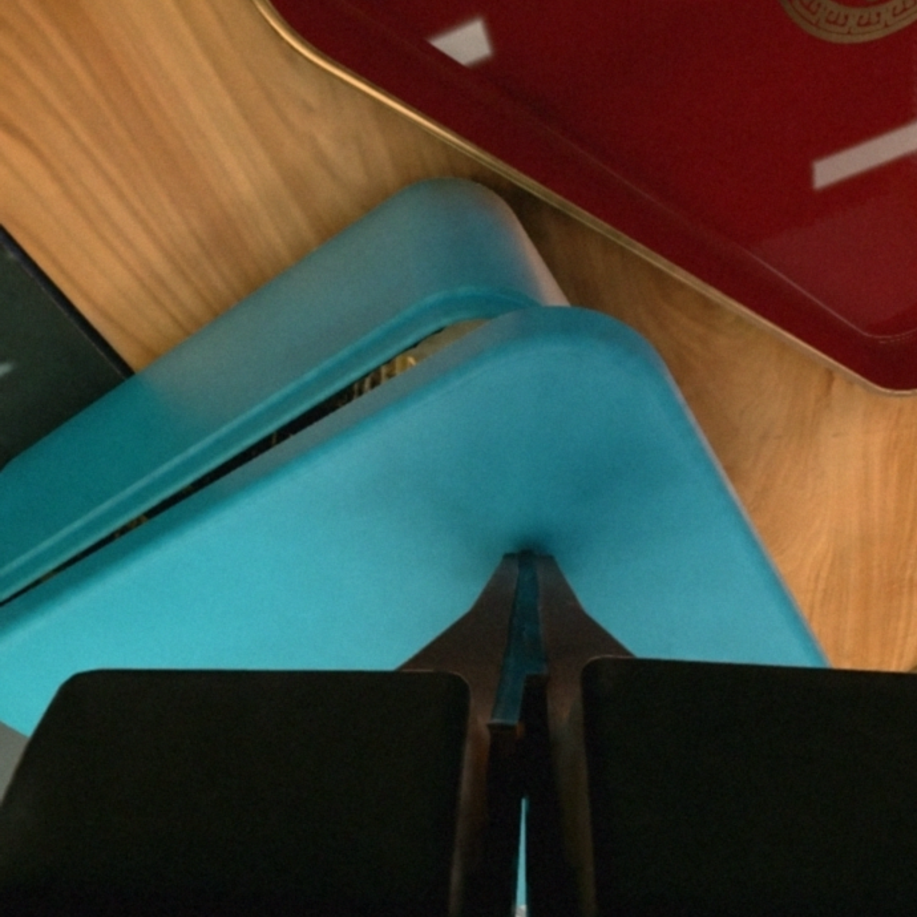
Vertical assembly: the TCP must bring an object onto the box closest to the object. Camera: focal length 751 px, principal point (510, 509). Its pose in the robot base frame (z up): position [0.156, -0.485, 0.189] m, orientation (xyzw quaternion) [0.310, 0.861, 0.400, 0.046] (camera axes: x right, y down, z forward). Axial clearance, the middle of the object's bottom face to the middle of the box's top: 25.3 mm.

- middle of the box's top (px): (404, 654)
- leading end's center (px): (461, 710)
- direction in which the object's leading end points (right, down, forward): [0.00, -0.64, 0.76]
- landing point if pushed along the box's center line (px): (450, 633)

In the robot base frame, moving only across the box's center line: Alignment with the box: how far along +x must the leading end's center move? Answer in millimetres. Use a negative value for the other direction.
16.3

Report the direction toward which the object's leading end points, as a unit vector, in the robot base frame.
[-0.07, 0.19, -0.98]

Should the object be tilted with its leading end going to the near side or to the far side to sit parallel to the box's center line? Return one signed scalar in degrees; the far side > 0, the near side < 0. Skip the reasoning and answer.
-7

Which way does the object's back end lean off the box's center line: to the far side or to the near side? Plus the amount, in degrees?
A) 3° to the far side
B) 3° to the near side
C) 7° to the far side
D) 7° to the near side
D

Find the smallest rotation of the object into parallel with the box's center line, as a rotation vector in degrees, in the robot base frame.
[-11, -4, 0]

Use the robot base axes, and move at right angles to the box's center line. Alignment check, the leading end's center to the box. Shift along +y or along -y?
-y

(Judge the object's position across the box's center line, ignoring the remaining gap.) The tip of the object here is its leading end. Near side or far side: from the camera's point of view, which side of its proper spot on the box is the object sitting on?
Near side

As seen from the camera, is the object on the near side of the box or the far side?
near

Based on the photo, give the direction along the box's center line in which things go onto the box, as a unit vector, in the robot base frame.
[0.00, 0.00, -1.00]

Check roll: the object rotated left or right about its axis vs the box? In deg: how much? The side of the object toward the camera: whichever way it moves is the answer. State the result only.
left, 1°

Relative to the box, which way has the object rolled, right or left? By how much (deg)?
left, 1°

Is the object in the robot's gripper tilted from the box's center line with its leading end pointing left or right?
right

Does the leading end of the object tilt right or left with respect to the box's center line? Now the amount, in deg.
right, 10°
